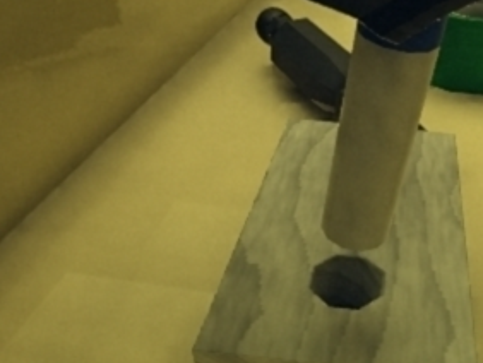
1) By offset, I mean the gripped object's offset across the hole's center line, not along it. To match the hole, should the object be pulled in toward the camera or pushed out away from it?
Pushed out

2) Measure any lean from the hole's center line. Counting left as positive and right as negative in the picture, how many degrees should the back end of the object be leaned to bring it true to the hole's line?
7°

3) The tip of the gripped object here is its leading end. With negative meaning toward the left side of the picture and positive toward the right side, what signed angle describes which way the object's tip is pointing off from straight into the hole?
-7°

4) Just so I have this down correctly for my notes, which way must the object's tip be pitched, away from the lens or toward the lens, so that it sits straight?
Toward

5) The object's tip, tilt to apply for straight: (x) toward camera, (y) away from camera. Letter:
x

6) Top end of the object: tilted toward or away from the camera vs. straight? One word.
toward
